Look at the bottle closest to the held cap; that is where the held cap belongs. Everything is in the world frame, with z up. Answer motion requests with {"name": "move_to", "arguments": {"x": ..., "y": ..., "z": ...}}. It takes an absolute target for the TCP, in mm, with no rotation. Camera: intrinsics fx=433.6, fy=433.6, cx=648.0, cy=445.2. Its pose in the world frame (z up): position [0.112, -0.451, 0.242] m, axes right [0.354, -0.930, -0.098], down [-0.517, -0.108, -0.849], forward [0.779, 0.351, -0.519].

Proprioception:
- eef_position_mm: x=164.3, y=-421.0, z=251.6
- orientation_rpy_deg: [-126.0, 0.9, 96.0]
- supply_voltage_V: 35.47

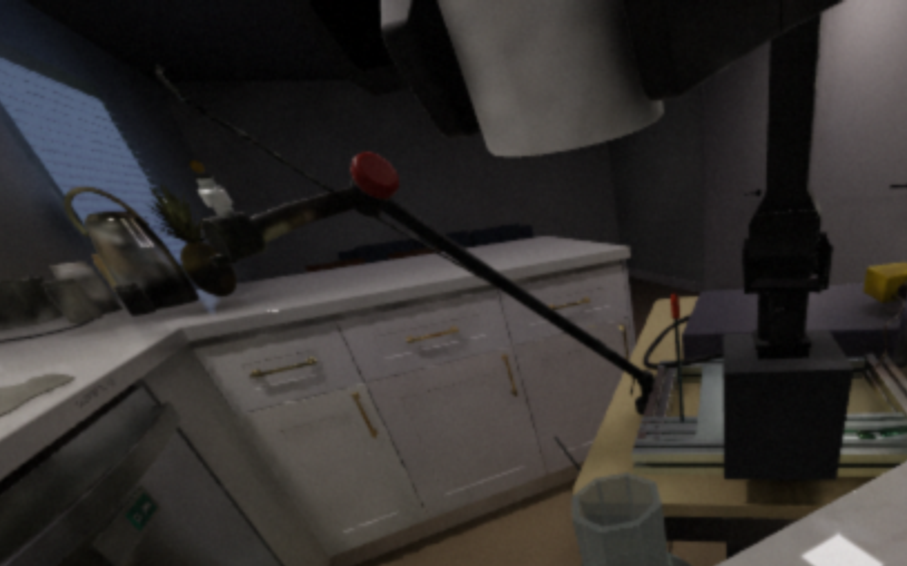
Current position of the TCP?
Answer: x=164.3, y=-421.0, z=251.6
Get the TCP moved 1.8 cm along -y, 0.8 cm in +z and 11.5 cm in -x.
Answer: {"name": "move_to", "arguments": {"x": 49.3, "y": -439.0, "z": 259.6}}
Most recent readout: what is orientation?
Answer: [-126.0, 0.9, 96.0]
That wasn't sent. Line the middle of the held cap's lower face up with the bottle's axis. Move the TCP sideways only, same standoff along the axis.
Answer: {"name": "move_to", "arguments": {"x": 159.6, "y": -420.1, "z": 251.6}}
